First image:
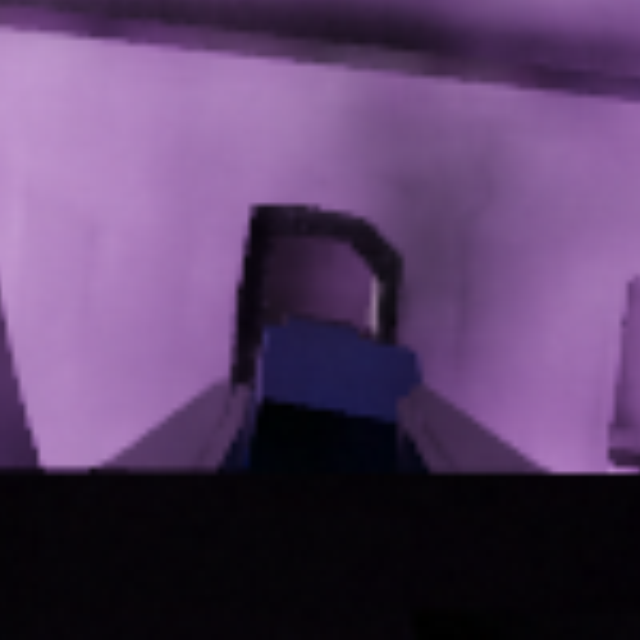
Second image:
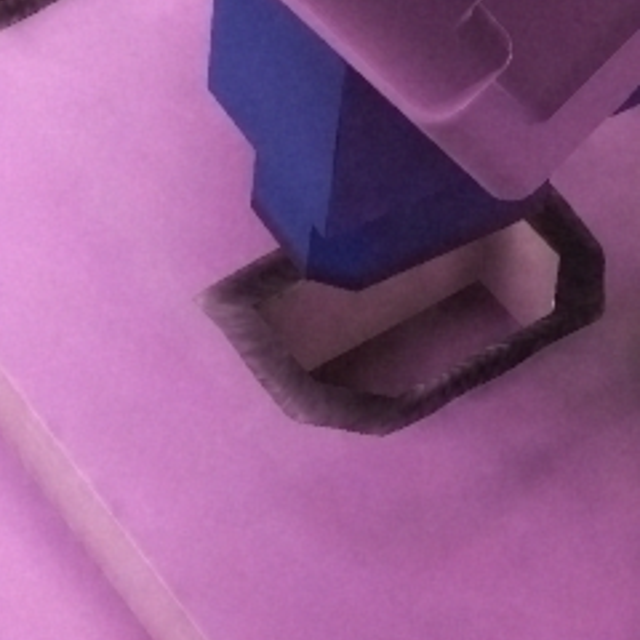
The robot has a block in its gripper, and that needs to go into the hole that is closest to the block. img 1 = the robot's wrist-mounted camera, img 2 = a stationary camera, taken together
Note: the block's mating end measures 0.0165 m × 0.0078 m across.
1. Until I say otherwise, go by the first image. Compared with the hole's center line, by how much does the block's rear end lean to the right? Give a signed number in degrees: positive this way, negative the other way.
+1
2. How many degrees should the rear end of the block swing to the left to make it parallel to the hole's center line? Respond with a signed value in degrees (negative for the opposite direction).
+1
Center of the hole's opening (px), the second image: (422, 297)
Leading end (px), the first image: (316, 420)
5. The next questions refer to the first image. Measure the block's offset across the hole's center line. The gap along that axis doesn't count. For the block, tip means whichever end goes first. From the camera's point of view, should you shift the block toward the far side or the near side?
The near side
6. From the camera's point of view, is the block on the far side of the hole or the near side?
The far side
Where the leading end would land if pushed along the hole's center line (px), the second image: (399, 314)
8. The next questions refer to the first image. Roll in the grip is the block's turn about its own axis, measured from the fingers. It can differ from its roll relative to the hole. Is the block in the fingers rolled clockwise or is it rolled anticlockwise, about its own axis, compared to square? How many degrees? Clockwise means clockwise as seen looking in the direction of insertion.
9° clockwise
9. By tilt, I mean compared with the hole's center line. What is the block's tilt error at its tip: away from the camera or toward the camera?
The tip is off by 2° away from the camera.
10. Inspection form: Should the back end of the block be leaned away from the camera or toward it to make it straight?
The back end should be leaned 2° away from the camera.
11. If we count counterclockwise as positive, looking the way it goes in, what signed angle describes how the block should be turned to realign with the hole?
4°
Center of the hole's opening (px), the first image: (317, 342)
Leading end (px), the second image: (409, 202)
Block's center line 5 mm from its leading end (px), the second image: (417, 151)
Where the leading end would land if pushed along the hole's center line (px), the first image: (318, 364)
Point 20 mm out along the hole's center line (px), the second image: (441, 105)
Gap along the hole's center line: 12.2 mm
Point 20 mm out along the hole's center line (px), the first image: (314, 436)
